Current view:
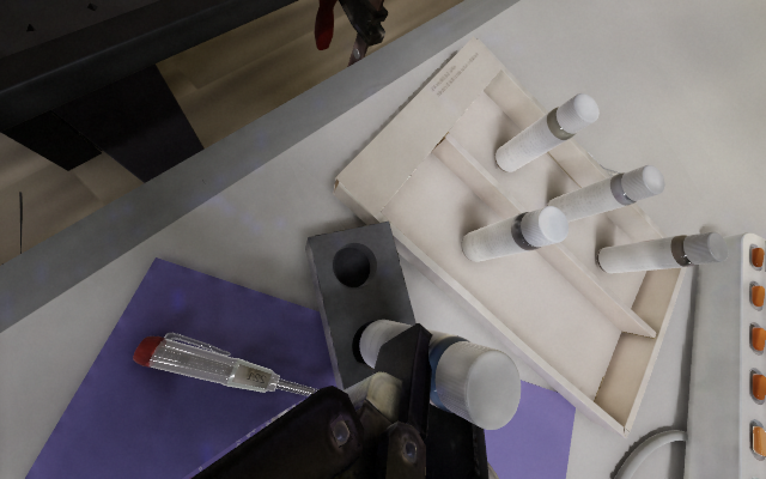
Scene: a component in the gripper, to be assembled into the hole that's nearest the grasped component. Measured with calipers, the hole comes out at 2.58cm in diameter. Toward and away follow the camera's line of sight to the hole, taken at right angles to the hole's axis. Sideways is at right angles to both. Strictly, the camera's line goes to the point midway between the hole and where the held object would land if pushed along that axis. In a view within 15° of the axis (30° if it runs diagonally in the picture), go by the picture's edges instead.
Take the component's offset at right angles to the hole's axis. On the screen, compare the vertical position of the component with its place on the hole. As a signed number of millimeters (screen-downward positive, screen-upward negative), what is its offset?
-2 mm
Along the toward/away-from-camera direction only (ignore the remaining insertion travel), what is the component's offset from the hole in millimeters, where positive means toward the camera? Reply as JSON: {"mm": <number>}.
{"mm": 2}
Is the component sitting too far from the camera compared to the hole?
No
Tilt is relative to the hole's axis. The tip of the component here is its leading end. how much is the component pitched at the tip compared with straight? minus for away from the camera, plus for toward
+8°
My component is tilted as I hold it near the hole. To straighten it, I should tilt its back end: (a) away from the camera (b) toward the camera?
b
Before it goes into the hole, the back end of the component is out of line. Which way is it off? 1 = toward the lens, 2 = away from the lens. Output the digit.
2
